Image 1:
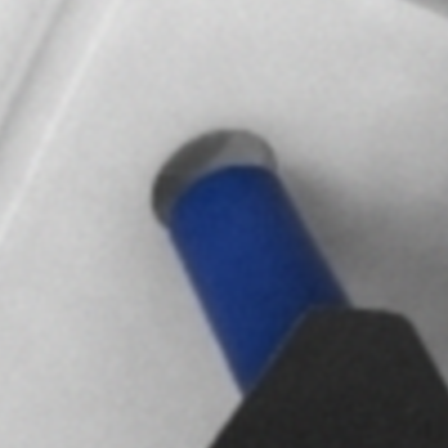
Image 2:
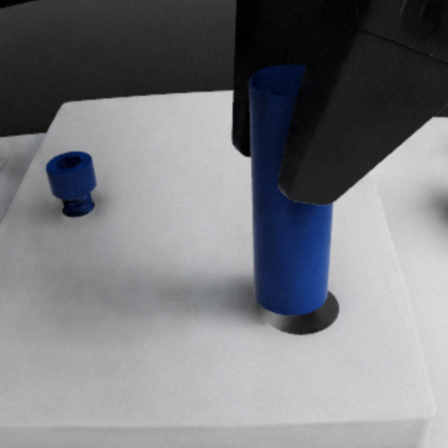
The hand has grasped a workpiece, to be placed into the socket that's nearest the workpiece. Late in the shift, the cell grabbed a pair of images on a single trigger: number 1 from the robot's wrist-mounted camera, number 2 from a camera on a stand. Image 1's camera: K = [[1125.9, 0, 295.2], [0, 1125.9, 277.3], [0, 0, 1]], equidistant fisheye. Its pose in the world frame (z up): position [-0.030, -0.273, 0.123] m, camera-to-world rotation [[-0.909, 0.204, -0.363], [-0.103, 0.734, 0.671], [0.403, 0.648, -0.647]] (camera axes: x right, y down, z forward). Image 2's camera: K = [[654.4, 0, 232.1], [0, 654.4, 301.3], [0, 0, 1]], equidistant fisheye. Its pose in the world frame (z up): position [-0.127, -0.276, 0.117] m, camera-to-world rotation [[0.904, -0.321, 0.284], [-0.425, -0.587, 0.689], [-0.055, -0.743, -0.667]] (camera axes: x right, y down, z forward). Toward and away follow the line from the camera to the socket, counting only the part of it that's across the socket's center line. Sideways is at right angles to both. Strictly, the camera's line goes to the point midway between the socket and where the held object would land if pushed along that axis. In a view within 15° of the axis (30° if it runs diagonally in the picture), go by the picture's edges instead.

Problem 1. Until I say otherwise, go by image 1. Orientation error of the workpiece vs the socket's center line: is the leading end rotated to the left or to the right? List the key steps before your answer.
Leading end at (227, 212)
20 mm back along its center line: (284, 323)
If it were straight, that would be at (290, 318)
The difference has a component of 7.7 px to the left
At about 8.7 px/mm, that's 7.7 / 8.7 = 0.9 mm
Its rear end leans asin(0.9 / 20) = 3° that way, so its leading end points to the right
Final answer: right
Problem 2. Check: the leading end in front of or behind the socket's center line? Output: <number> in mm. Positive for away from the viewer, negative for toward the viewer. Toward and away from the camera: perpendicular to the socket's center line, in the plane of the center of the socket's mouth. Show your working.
Image 1: leading end at (227, 212), socket at (215, 185)
Image 2: leading end at (290, 293), socket at (300, 306)
Let g be the gap along the axis, d the offset away from image 1's camera, and s the offset to the right in image 1
s ≈ -0.4 mm
In image 1 it looks 3.6 mm out along the axis: 0.69 g + 0.72 d = 3.6
In image 2 it looks -2.1 mm across the axis (right is positive): -0.84 d - 0.54 s = -2.1
Solving: g = 2.3 mm, d = 2.8 mm
Final answer: +2.8
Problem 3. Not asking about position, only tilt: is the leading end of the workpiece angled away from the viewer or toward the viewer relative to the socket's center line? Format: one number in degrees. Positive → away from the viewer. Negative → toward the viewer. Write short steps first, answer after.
Leading end at (227, 212)
20 mm back along its center line: (284, 323)
If it were straight, that would be at (290, 318)
The difference has a component of 1.3 px away from the viewer
At about 5.43 px/mm, that's 1.3 / 5.43 = 0.2 mm
Its rear end leans asin(0.2 / 20) = 1° that way, so its leading end points toward the viewer
Final answer: -1
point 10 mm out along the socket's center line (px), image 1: (245, 235)
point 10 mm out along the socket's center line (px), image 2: (300, 271)
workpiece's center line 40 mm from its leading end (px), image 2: (293, 123)
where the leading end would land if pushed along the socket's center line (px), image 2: (290, 301)
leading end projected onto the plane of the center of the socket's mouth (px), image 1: (220, 201)
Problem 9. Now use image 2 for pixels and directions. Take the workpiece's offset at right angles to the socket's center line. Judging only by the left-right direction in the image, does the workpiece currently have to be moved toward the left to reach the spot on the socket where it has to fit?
No
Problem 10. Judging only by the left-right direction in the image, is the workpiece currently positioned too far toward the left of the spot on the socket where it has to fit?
Yes
